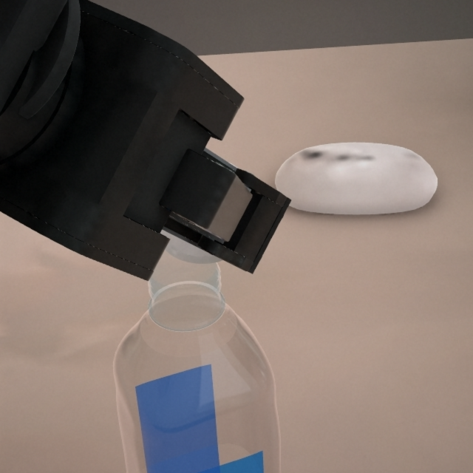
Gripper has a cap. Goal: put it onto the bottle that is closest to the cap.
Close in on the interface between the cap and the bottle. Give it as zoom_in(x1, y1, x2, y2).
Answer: zoom_in(120, 170, 330, 380)
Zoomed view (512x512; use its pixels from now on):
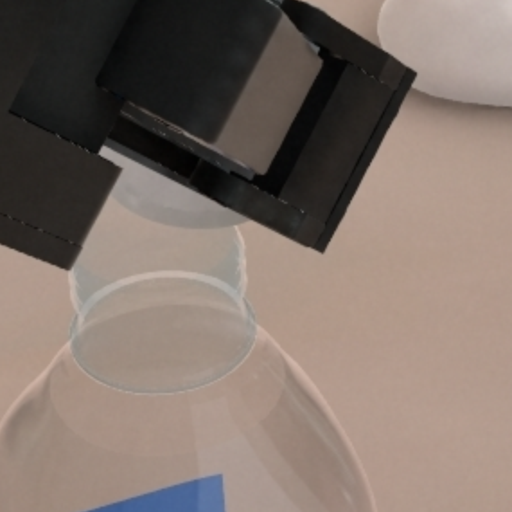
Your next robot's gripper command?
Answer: Tilt the cap's back end 6.5° to the left and 4.9° away from the viewer, pivoting on its bottom. Move the cap 7 mm to the left and 6 mm away from the viewer. Then slide it straight on.
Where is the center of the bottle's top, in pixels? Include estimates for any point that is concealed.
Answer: (155, 246)
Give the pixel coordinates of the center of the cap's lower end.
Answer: (195, 165)
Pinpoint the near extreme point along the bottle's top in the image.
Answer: (158, 300)
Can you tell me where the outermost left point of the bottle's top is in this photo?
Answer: (65, 254)
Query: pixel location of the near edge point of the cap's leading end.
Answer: (200, 230)
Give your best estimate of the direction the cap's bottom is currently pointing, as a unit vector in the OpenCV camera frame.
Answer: [-0.08, 0.78, 0.63]
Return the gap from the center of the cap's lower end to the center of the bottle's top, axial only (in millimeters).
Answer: 18 mm
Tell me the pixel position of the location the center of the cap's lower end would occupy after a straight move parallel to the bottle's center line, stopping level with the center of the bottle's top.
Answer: (203, 267)
